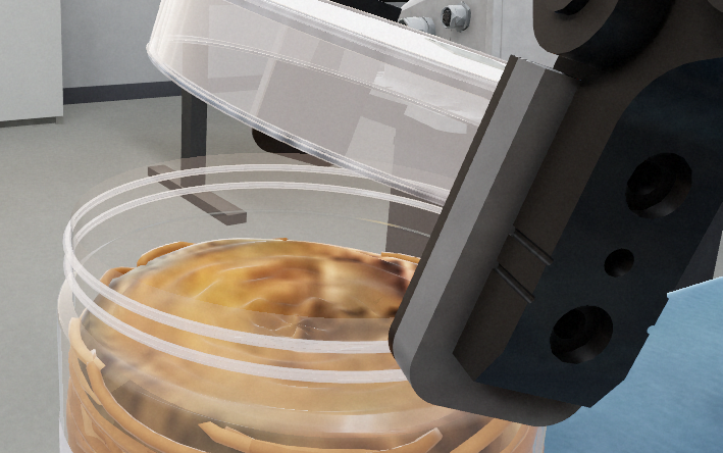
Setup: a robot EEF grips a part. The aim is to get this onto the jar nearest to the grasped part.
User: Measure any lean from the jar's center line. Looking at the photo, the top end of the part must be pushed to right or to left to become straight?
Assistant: left
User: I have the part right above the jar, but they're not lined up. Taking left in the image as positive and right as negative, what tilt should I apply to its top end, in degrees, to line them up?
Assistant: 17°
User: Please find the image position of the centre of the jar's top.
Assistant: x=302, y=228
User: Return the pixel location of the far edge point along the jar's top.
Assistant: x=315, y=165
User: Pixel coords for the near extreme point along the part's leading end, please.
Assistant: x=410, y=195
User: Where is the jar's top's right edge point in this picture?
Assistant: x=555, y=250
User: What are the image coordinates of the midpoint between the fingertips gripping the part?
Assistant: x=341, y=259
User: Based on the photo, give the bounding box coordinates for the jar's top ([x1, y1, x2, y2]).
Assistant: [62, 163, 561, 347]
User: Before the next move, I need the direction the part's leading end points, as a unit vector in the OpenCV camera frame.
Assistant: [-0.31, 0.92, 0.26]
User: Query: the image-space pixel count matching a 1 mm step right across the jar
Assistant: 5.9
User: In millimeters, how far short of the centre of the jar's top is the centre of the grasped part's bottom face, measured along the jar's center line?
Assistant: 18.2 mm
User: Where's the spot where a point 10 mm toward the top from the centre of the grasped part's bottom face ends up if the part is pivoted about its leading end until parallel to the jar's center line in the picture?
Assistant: x=396, y=65
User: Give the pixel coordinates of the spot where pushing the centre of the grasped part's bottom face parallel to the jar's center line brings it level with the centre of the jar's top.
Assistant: x=382, y=233
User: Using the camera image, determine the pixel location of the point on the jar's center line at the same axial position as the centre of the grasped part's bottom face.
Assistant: x=308, y=123
